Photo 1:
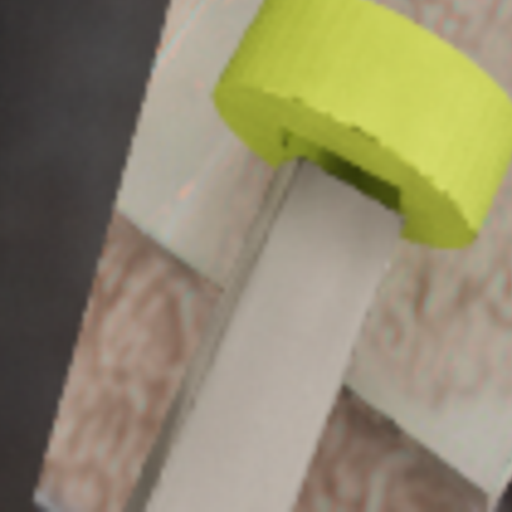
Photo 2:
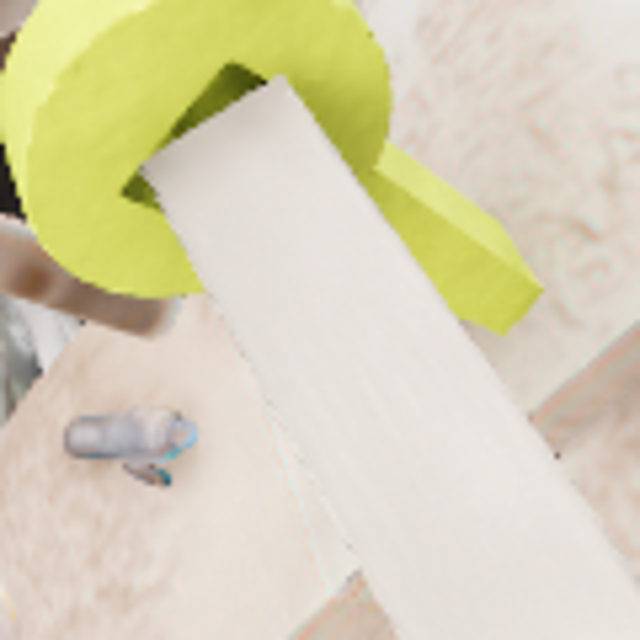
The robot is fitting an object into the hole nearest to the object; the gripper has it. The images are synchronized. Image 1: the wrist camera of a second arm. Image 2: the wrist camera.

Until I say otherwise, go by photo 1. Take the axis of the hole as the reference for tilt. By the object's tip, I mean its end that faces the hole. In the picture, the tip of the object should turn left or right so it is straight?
right
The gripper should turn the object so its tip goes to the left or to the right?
So the tip goes to the right.
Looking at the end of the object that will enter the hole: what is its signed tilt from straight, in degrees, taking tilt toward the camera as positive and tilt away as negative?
-2°
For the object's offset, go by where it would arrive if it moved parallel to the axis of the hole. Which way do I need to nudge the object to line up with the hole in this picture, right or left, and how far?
Left, 3 mm
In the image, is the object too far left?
No
